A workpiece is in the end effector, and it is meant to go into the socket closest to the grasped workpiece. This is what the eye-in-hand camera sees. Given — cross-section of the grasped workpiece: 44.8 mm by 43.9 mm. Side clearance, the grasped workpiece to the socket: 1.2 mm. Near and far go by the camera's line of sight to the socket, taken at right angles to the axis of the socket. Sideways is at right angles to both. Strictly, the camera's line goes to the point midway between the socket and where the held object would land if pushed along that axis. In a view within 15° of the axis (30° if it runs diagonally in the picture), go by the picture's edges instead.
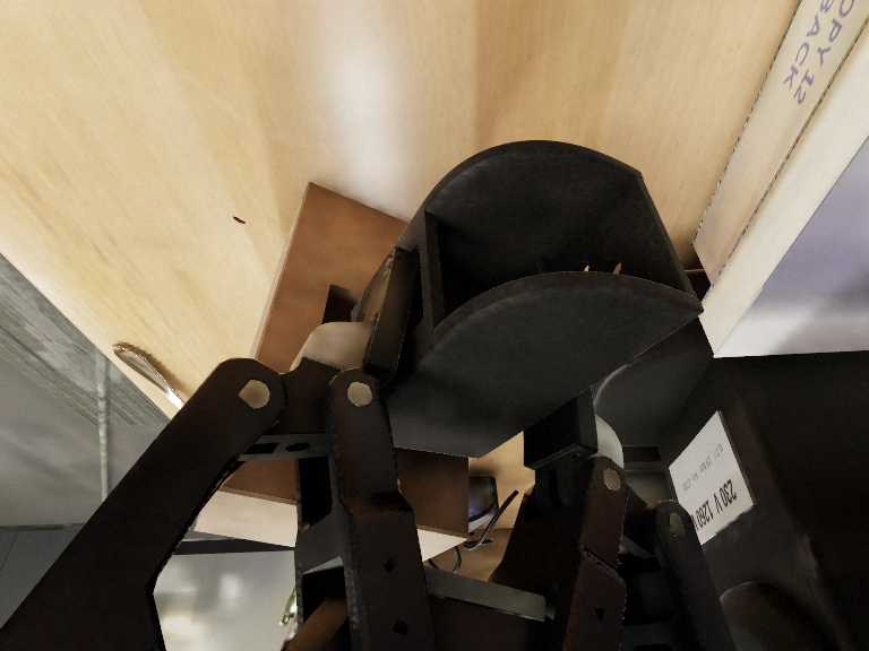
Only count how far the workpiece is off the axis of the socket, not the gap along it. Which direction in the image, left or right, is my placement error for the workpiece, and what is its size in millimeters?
Right, 12.7 mm
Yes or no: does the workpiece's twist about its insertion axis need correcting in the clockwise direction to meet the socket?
Yes
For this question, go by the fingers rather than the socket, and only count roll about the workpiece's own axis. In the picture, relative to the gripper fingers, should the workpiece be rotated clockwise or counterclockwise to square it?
It should be rotated clockwise.
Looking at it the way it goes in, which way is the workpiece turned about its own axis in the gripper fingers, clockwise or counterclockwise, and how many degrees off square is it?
9° counterclockwise
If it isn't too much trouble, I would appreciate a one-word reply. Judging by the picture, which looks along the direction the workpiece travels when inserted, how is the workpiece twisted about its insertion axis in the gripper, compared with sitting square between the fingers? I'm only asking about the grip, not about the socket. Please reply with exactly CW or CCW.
CCW
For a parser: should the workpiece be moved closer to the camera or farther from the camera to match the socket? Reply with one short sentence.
It should be moved farther from the camera.
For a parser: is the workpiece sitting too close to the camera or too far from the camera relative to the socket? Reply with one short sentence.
It is too close to the camera.
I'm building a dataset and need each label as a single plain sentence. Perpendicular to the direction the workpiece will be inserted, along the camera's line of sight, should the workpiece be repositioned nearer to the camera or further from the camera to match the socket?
It should be repositioned further from the camera.
